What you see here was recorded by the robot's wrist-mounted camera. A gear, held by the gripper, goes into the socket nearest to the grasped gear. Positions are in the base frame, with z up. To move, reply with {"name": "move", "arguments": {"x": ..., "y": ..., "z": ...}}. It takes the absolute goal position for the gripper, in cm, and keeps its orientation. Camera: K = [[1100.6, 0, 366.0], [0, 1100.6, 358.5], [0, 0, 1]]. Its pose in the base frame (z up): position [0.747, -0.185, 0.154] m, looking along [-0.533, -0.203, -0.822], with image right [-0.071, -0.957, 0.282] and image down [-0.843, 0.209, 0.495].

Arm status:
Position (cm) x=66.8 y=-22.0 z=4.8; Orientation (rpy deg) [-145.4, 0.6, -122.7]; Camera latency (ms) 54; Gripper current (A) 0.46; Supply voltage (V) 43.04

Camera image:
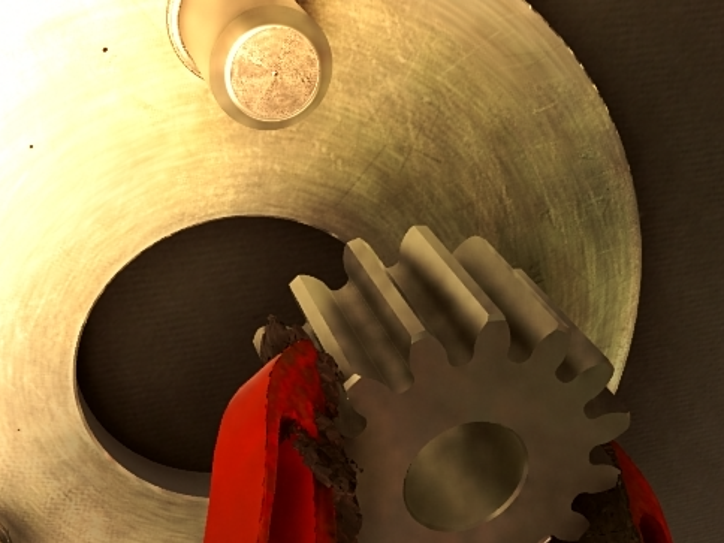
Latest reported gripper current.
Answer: 0.46 A
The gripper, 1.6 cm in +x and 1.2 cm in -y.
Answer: {"name": "move", "arguments": {"x": 68.4, "y": -23.2, "z": 4.8}}
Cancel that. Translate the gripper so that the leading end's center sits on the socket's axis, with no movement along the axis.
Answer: {"name": "move", "arguments": {"x": 65.7, "y": -20.2, "z": 4.8}}
